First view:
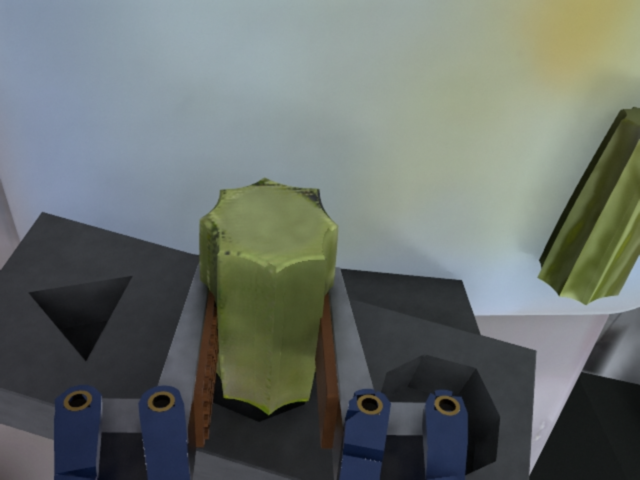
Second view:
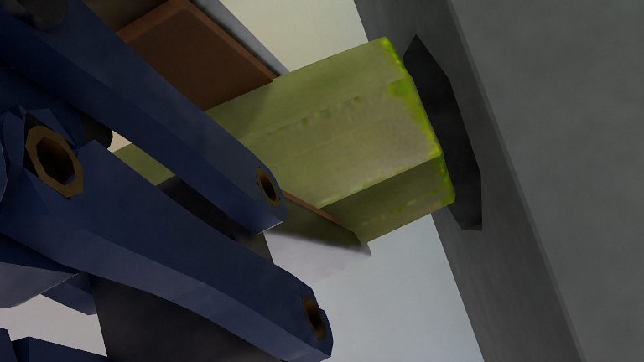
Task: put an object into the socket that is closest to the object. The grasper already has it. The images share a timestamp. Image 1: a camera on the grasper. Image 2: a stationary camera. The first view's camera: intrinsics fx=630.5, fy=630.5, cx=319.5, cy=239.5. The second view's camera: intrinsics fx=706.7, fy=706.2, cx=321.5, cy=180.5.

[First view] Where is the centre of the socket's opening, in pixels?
(257, 359)

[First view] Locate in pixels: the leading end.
(267, 366)

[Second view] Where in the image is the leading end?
(420, 119)

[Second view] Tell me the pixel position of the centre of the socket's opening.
(438, 135)

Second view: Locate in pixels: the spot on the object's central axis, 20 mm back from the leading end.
(335, 155)

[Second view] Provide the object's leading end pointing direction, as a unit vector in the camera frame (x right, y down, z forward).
[0.92, -0.39, -0.07]

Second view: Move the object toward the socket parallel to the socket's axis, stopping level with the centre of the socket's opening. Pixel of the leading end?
(434, 114)

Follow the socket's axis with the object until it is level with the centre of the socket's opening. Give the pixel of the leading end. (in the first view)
(266, 370)

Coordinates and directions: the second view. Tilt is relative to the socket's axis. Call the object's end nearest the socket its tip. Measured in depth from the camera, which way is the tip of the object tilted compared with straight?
Toward the camera

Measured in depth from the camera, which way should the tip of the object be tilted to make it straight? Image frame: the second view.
Away from the camera

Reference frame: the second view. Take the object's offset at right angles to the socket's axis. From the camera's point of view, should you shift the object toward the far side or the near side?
The far side
